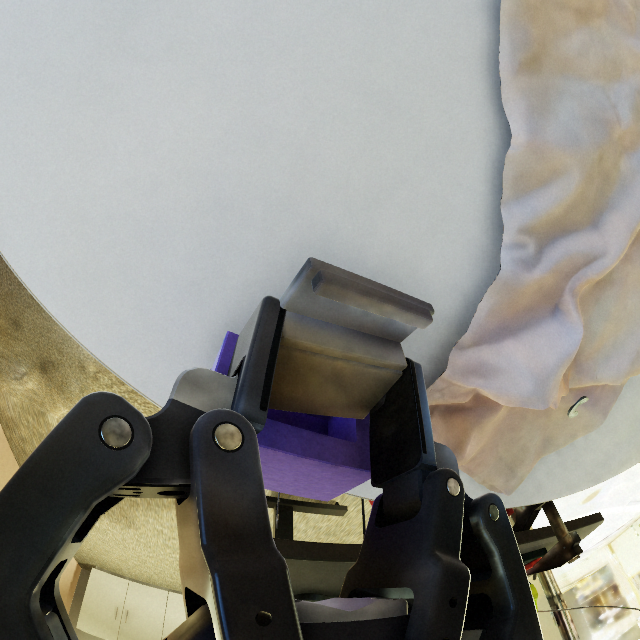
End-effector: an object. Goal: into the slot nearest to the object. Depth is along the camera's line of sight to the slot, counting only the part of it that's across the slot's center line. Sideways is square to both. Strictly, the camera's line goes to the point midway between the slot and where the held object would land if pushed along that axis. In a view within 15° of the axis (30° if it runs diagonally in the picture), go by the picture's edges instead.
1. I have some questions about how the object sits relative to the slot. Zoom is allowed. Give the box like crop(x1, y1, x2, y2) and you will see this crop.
crop(160, 220, 470, 530)
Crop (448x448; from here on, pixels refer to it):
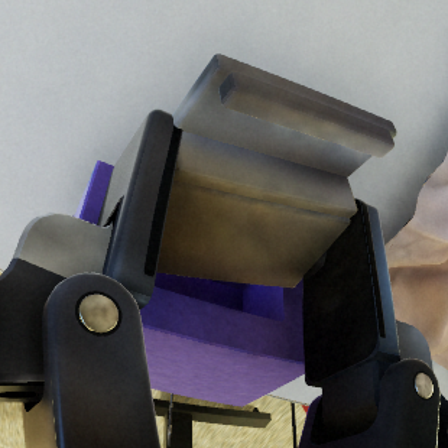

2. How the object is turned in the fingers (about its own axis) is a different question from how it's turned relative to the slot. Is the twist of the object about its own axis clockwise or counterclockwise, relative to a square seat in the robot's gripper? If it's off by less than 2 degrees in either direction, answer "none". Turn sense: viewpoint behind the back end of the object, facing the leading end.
Counterclockwise

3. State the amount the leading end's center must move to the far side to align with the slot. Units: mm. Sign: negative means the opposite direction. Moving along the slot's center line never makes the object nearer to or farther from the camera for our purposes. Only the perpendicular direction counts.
-0.3

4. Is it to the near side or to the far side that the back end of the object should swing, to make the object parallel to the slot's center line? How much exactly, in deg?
Far side, 2 degrees

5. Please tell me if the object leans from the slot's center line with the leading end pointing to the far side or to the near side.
Far side

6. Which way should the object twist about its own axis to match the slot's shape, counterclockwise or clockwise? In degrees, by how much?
Clockwise, 12 degrees

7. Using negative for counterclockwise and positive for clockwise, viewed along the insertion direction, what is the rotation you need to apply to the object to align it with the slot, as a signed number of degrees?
+12°

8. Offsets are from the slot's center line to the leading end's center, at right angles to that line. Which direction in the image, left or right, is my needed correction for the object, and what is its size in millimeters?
Right, 2.0 mm

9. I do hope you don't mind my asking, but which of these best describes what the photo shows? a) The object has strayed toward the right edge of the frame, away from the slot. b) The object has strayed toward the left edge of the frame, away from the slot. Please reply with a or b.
b
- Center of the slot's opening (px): (204, 263)
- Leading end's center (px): (210, 242)
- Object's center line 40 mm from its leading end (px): (322, 137)
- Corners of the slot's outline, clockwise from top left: (124, 200), (281, 254), (284, 322), (108, 271)
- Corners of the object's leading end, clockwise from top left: (121, 187), (279, 220), (293, 289), (121, 269)
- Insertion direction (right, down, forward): [-0.46, 0.65, 0.60]
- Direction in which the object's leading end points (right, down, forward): [-0.51, 0.59, 0.63]
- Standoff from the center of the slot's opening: 6.7 mm
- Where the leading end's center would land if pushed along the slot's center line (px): (198, 257)
